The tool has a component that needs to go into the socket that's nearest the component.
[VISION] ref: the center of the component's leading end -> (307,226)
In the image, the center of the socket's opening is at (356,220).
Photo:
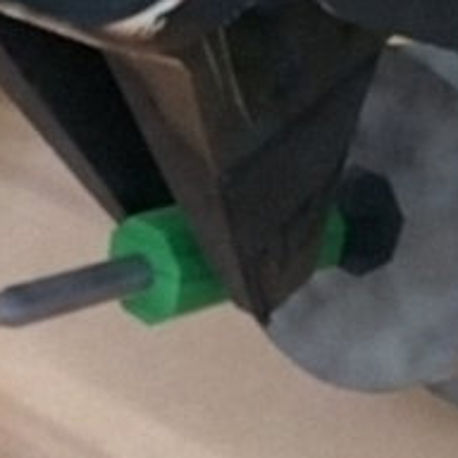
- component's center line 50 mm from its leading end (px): (17,306)
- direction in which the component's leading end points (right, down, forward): [0.73, -0.24, 0.64]
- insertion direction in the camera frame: [0.68, -0.13, 0.72]
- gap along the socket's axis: 6.2 mm
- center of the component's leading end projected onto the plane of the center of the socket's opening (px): (335,223)
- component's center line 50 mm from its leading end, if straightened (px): (39,257)
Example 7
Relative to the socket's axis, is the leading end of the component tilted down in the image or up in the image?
up
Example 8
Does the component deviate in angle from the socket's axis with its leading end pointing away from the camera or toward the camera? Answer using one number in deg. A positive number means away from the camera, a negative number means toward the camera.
-6
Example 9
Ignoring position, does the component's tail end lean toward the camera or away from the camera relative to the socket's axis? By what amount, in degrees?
away, 6°
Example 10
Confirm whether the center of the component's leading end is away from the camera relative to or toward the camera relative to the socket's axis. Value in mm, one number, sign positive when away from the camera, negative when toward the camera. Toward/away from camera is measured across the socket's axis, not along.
3.6
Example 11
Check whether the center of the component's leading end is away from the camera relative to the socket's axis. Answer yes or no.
yes
